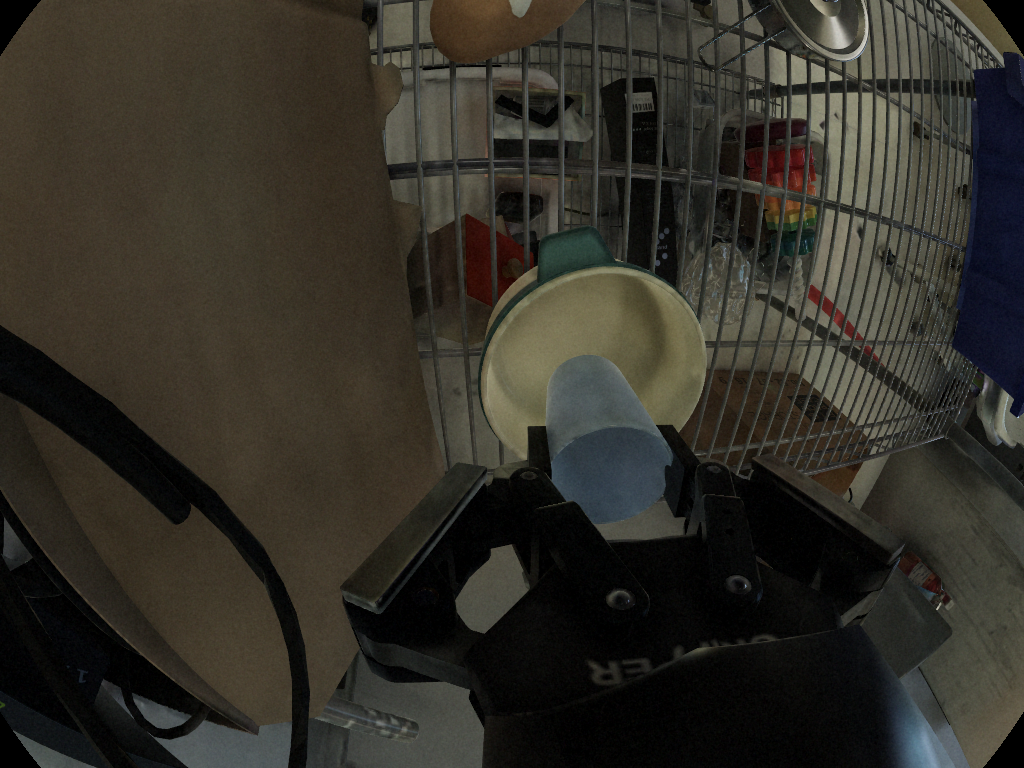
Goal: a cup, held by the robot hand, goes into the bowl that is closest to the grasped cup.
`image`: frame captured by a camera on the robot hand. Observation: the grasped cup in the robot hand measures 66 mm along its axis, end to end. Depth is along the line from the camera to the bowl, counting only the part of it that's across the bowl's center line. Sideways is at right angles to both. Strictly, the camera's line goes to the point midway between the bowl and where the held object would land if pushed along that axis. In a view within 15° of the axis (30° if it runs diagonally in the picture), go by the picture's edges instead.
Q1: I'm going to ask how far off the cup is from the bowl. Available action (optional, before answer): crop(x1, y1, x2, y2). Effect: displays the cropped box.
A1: crop(300, 20, 760, 480)
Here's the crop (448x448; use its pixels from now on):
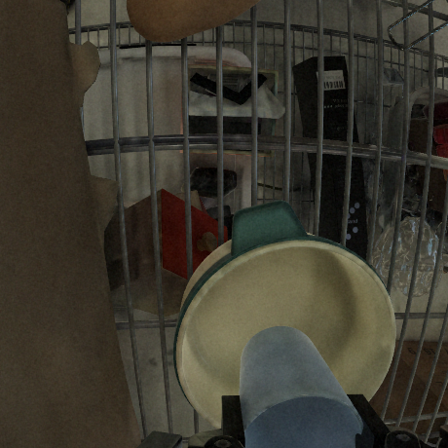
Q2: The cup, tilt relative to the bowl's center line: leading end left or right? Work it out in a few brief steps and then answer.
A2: Leading end at (278, 359)
50 mm back along its center line: (294, 420)
If it were straight, that would be at (306, 419)
The difference has a component of 10.6 px left
At about 2.46 px/mm, that's 10.6 / 2.46 = 4.3 mm
Its back end leans asin(4.3 / 50) = 5° that way, so its leading end points right
So: right
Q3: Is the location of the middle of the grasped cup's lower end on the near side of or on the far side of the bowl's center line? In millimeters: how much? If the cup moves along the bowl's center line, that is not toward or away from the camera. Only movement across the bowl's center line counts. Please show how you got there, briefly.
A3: Leading end at (278, 359), bowl at (294, 357)
Gap along the axis ≈ 8.8 mm
Pushed straight in, it lands at (274, 350)
Its miss has a component of 14.8 px to the near side
Scale that way ≈ 1.58 px/mm
Offset = 14.8 / 1.58 = 9.4 mm
So: 9.4 mm to the near side
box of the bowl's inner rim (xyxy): [181, 247, 392, 441]
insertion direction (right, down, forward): [-0.09, -0.48, 0.87]
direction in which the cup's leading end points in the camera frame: [0.01, -0.49, 0.87]
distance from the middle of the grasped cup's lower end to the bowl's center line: 12.2 mm
